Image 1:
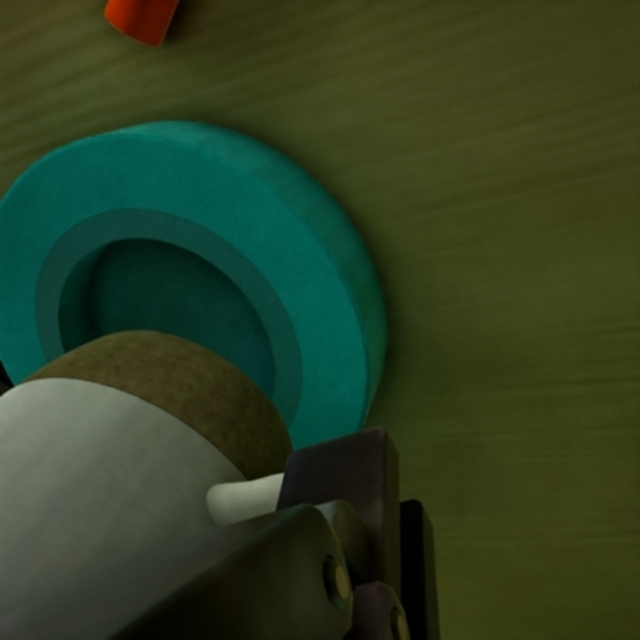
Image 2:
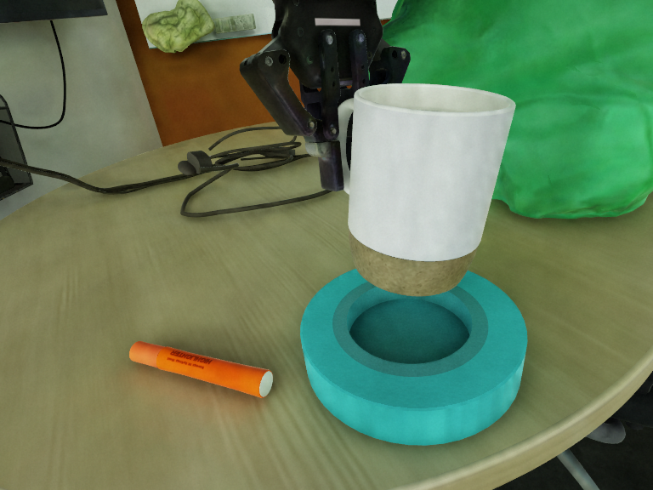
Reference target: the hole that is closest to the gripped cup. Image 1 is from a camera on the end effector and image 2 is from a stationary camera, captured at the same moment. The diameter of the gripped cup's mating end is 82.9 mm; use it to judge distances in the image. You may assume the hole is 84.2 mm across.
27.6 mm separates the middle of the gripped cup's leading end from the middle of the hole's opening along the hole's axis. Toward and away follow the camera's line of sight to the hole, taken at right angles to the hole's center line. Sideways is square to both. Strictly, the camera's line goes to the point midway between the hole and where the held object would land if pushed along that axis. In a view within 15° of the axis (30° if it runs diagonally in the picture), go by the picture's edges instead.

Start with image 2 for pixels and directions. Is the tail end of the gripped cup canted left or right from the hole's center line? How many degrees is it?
right, 8°
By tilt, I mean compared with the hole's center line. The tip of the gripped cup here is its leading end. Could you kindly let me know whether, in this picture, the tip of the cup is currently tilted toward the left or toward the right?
The tip is tilted toward the left.
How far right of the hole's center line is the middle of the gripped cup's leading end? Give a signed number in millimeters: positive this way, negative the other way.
1
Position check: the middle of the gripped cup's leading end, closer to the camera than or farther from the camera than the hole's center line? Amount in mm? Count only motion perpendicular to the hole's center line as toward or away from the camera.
farther, 23 mm
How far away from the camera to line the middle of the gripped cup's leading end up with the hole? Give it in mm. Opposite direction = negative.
-23
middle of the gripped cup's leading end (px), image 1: (182, 428)
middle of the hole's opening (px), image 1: (162, 353)
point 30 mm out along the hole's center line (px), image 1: (113, 397)
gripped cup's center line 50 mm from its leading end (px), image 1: (84, 566)
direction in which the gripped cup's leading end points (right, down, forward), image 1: [0.30, -0.53, 0.79]
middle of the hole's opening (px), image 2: (407, 317)
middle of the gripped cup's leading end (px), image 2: (407, 265)
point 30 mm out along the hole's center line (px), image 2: (406, 282)
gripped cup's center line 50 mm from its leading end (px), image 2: (416, 200)
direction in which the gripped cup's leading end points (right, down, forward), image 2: [-0.03, 0.86, 0.50]
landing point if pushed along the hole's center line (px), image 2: (407, 296)
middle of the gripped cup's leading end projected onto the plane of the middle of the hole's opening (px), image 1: (219, 382)
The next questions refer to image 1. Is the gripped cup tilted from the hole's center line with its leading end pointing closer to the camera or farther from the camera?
closer
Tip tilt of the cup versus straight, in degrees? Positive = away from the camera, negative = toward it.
-7°
